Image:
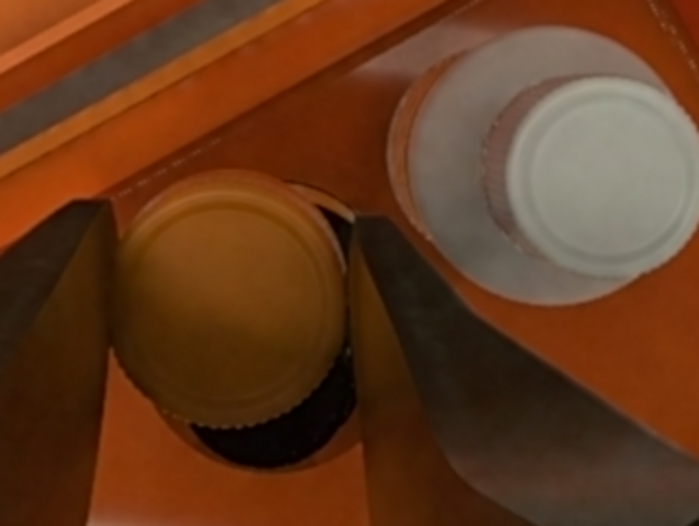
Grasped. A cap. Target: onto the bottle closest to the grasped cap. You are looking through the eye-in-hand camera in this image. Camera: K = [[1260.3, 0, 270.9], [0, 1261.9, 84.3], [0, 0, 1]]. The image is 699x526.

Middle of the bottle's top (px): (264, 380)
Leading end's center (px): (230, 284)
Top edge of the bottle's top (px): (264, 291)
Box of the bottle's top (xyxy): [176, 291, 353, 469]
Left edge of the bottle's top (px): (175, 380)
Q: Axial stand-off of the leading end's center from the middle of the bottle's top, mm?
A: Hard to tell when looking along the axis: probably 0 to 15 mm. A look from the side would help.
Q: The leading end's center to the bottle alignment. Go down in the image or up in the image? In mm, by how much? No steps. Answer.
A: Down, 14.5 mm
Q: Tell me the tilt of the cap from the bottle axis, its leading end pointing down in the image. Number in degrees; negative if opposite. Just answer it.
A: -1
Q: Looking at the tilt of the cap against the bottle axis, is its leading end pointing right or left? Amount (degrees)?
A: Left, 1 degree
